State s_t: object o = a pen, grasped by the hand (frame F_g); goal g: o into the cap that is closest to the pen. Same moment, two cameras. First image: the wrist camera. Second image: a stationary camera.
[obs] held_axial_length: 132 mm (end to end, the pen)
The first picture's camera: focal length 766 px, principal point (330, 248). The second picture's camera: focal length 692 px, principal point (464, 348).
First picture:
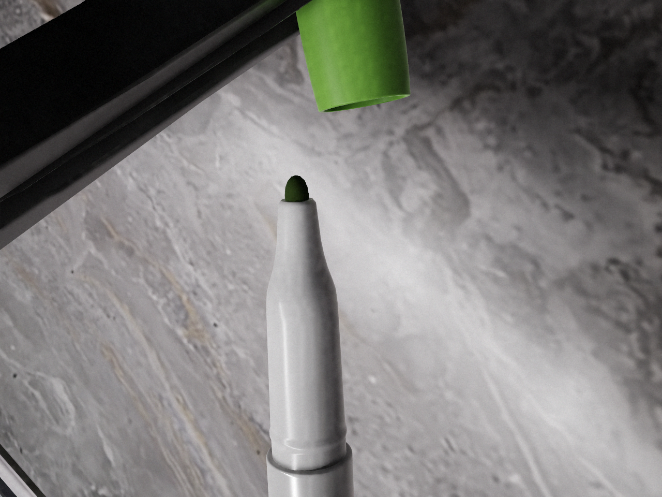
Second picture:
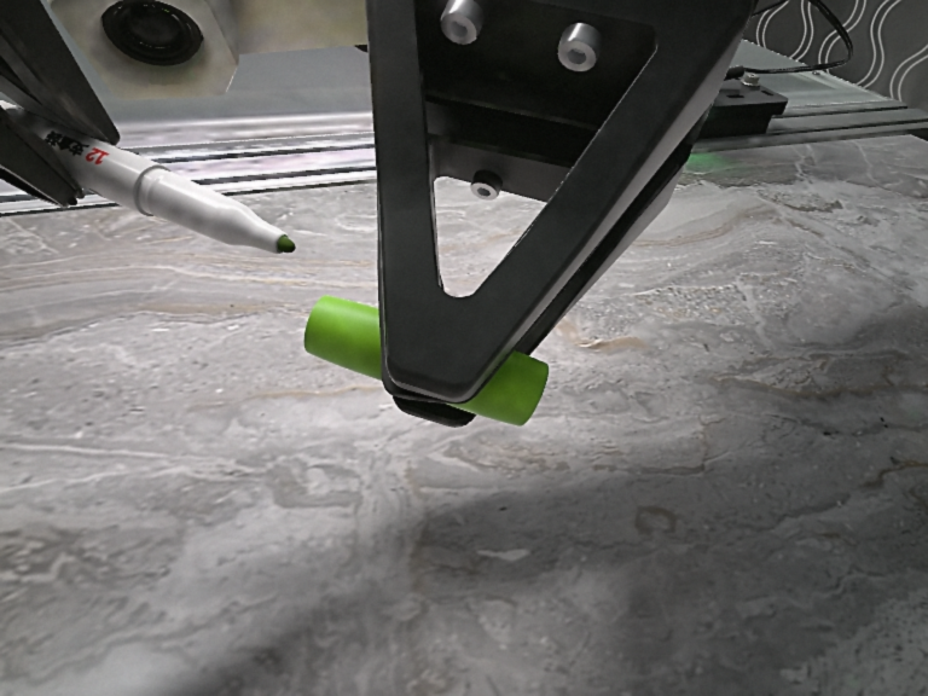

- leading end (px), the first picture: (295, 175)
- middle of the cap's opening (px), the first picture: (364, 103)
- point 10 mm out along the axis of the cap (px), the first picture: (379, 188)
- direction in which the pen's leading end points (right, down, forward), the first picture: [-0.04, -0.97, -0.22]
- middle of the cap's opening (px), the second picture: (318, 324)
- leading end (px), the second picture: (294, 249)
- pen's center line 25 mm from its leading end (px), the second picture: (185, 203)
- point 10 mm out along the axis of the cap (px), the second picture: (267, 307)
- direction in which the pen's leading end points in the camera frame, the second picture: [0.88, 0.38, -0.29]
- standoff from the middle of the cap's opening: 7 mm
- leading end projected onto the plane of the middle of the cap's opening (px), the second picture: (329, 259)
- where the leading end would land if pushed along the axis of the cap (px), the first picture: (284, 113)
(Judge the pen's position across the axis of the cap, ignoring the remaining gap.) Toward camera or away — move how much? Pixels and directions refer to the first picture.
8 mm away from the camera.
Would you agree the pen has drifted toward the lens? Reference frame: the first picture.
Yes
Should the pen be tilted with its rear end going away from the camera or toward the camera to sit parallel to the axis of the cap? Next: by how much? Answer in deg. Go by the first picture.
7° toward
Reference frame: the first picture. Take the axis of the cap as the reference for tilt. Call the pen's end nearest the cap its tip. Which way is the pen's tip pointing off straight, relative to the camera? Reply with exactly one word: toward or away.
toward
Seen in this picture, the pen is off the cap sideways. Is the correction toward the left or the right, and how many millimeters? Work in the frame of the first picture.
Toward the right, 9 mm
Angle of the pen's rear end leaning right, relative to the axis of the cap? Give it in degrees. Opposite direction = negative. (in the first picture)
-8
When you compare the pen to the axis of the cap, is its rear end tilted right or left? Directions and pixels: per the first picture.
left
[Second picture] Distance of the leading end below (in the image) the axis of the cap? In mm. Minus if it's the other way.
-11
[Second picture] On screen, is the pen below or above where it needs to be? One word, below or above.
above
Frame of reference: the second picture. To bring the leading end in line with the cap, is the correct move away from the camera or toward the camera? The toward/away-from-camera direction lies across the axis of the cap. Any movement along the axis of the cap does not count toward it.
away
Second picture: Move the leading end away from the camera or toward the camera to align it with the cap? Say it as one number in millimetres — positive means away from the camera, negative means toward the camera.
4
